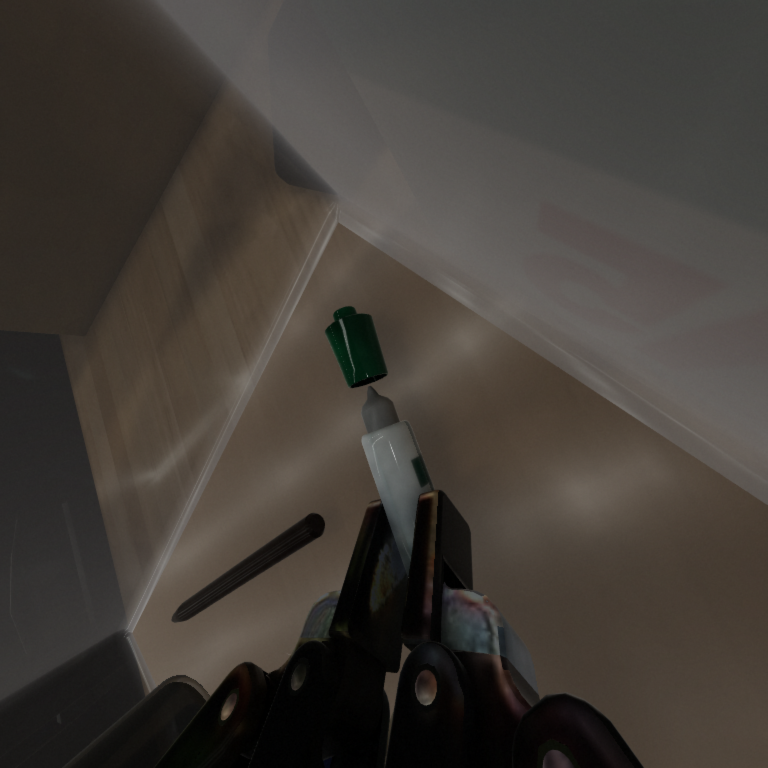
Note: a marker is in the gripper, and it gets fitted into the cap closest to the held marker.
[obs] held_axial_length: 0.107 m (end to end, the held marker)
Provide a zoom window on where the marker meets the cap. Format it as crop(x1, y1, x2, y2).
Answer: crop(300, 340, 500, 540)
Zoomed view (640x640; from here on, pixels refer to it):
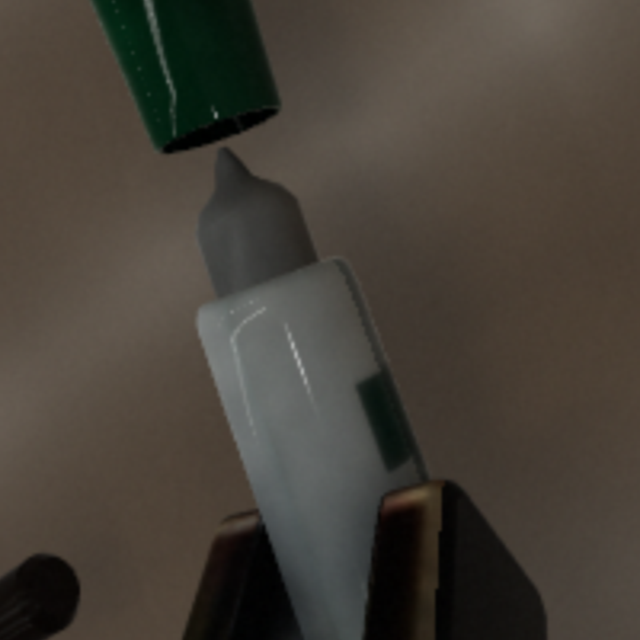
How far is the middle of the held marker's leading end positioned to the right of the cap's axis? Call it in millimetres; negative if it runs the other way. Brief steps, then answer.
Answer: Leading end at (221, 147), cap at (220, 131)
Gap along the axis ≈ 2.1 mm
Pushed straight in, it lands at (215, 129)
Its miss has a component of 3.9 px to the left
Scale that way ≈ 9.13 px/mm
Offset = 3.9 / 9.13 = 0.4 mm
Answer: -0.4
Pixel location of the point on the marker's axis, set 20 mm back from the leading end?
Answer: (285, 325)
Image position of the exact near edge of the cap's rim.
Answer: (216, 121)
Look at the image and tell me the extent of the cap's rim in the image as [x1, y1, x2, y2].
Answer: [161, 108, 277, 153]
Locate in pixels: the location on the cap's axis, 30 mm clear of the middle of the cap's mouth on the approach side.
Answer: (313, 392)
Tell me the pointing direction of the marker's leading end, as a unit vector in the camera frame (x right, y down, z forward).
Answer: [-0.34, -0.93, 0.14]
